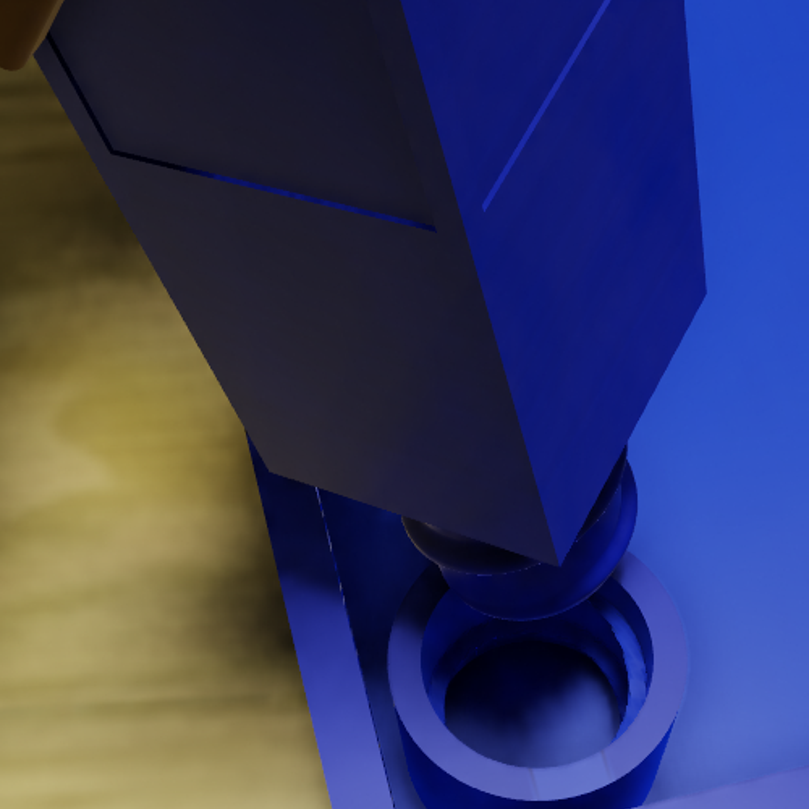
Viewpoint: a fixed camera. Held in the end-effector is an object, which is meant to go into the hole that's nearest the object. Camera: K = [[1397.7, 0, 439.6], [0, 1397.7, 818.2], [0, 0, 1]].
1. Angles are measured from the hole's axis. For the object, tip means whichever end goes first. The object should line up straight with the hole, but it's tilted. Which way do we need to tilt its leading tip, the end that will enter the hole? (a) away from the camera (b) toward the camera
a
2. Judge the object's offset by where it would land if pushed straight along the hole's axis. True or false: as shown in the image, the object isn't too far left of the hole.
False
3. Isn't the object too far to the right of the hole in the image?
No
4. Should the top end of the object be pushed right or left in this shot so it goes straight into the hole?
Right.
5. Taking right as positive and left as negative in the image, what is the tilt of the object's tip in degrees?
11°
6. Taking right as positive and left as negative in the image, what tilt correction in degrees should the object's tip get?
-11°
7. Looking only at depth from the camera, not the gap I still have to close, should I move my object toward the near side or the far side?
Toward the near side.
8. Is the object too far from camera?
Yes
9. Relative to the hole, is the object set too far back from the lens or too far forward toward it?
Too far back from the lens, 11 mm.
